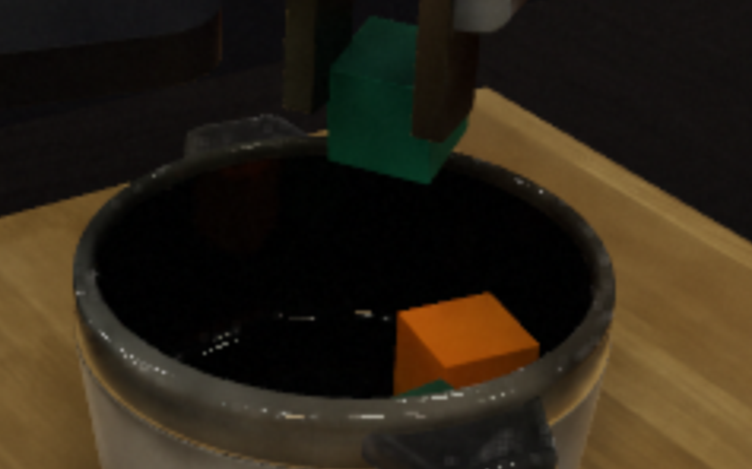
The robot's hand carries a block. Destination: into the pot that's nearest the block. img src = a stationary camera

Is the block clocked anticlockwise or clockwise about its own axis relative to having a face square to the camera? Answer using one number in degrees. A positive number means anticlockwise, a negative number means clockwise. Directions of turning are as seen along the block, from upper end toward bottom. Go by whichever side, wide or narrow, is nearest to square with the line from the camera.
-23
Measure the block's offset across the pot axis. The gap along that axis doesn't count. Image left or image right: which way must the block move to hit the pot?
Image left
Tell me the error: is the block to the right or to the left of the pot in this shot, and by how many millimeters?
To the right, 10.7 millimeters
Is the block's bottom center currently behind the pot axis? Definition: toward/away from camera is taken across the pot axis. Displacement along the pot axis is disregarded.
yes
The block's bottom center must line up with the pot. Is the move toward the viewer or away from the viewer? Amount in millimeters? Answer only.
toward, 22.1 mm
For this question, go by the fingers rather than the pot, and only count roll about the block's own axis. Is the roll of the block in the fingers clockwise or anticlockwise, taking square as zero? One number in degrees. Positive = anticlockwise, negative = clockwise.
0
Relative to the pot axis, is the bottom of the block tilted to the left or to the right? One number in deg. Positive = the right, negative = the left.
3
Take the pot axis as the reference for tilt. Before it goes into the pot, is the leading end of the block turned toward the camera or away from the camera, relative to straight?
away
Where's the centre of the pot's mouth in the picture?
(348, 253)
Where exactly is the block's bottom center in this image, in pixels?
(399, 145)
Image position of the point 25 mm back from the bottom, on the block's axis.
(399, 53)
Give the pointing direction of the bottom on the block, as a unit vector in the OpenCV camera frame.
[-0.01, 0.77, 0.63]
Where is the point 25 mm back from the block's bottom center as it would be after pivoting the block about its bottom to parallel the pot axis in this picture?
(404, 46)
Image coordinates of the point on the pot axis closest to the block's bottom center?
(350, 187)
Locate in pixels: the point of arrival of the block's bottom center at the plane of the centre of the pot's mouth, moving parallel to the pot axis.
(395, 209)
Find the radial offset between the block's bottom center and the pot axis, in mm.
24.6 mm
